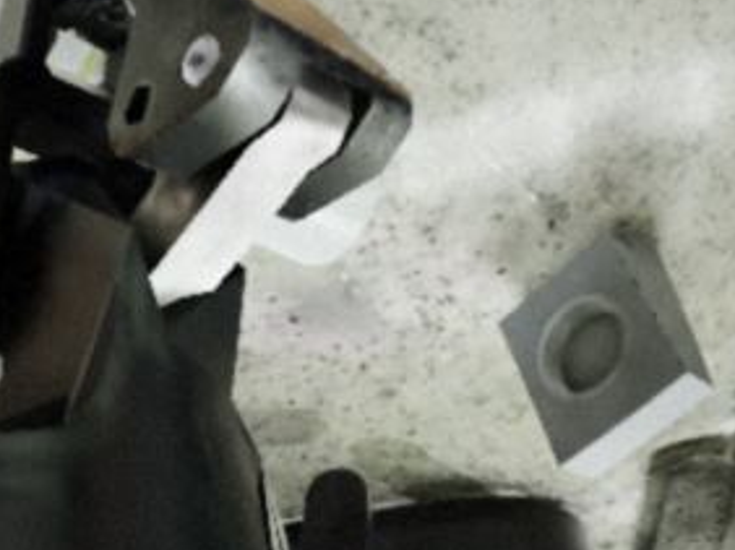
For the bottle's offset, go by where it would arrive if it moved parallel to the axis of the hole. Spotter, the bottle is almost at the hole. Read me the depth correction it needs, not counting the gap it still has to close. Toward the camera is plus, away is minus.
-15 mm
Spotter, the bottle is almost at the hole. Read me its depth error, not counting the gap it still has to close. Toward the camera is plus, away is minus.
+15 mm
